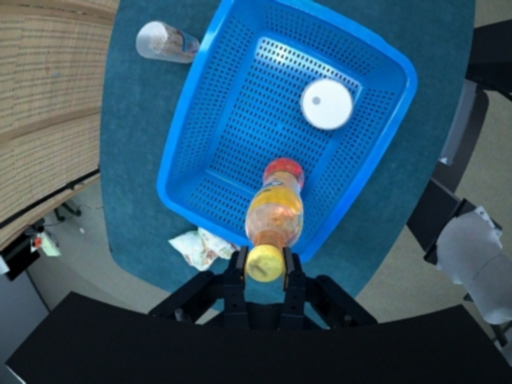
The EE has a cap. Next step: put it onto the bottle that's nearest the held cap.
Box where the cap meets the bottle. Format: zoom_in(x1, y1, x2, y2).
zoom_in(220, 210, 320, 310)
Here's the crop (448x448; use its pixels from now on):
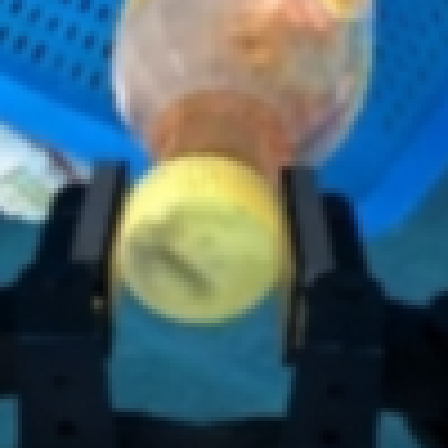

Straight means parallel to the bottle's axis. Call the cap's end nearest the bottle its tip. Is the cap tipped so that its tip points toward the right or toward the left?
Its tip points toward the left.

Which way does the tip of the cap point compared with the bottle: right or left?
Left

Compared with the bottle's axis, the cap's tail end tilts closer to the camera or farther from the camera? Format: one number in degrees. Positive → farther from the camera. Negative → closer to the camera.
-9

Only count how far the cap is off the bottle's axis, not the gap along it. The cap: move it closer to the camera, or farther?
Farther

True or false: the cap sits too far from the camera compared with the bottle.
False

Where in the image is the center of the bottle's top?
(212, 187)

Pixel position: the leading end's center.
(202, 222)

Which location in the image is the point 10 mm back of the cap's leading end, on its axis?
(201, 251)

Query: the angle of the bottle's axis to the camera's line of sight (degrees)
39 deg

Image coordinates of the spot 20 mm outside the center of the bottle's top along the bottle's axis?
(199, 250)

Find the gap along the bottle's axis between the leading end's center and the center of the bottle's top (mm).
16.8 mm

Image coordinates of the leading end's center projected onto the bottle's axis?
(201, 239)

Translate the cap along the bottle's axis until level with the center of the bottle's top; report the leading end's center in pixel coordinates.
(213, 170)
